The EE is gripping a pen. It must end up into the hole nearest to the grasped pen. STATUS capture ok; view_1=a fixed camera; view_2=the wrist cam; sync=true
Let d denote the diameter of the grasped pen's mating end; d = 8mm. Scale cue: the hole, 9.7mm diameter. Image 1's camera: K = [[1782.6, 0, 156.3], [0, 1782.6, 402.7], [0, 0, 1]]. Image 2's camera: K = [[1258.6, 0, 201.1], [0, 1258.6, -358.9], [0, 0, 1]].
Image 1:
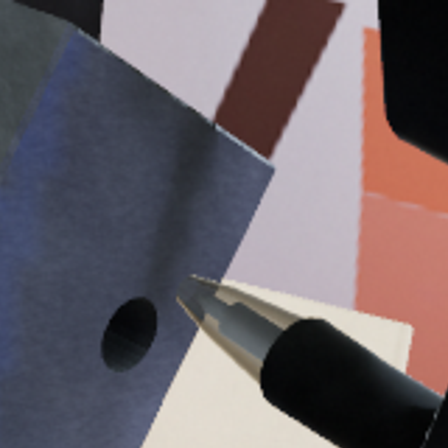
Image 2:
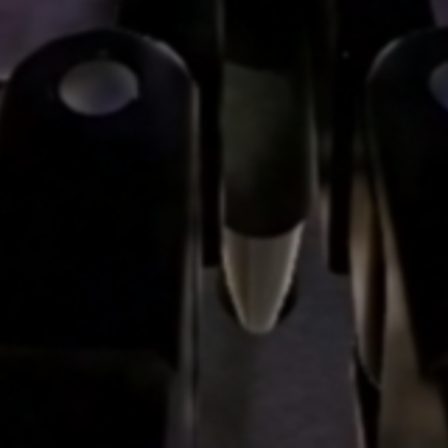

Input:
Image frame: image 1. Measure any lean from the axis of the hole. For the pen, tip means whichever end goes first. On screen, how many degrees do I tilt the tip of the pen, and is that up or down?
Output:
7.2°, down

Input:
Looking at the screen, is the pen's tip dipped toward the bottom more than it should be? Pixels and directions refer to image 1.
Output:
No

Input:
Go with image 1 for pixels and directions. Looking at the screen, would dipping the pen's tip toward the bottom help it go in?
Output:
Yes

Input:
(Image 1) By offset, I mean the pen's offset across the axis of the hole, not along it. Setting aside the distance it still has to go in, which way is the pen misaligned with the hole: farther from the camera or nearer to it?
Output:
Nearer

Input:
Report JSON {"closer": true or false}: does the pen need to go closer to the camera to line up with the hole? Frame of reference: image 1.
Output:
{"closer": false}

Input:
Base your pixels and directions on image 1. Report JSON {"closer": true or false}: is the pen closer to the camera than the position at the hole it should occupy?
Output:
{"closer": true}

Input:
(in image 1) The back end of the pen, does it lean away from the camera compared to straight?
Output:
Yes

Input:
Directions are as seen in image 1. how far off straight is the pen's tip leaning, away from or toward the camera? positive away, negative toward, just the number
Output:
-2.8°

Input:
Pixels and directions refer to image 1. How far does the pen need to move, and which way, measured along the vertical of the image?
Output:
7.9 mm toward the bottom

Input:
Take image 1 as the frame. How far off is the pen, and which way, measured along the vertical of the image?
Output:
7.9 mm toward the top
